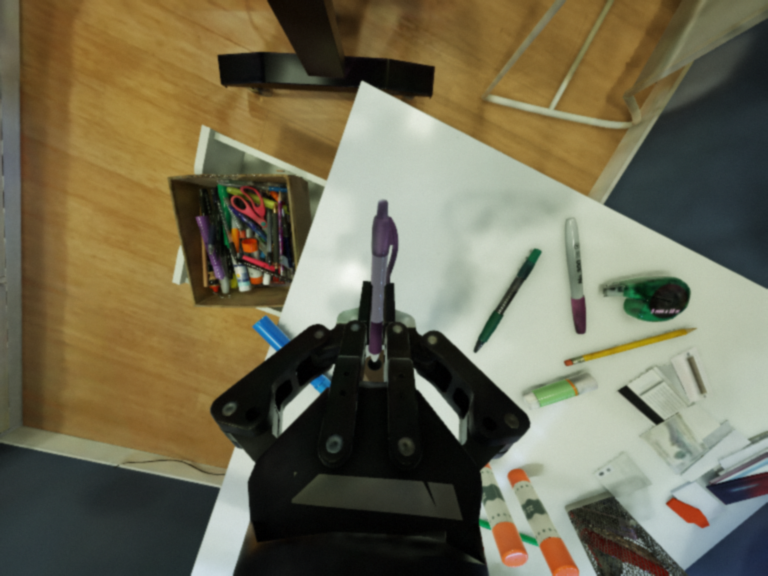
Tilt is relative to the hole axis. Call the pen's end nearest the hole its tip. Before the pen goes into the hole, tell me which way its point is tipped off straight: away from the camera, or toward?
Toward

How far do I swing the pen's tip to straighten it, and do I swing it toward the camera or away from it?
2°, away from the camera

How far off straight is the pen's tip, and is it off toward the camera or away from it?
2°, toward the camera

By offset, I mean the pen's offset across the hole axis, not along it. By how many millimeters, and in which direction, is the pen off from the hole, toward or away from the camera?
5 mm toward the camera

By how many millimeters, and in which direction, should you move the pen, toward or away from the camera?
5 mm away from the camera
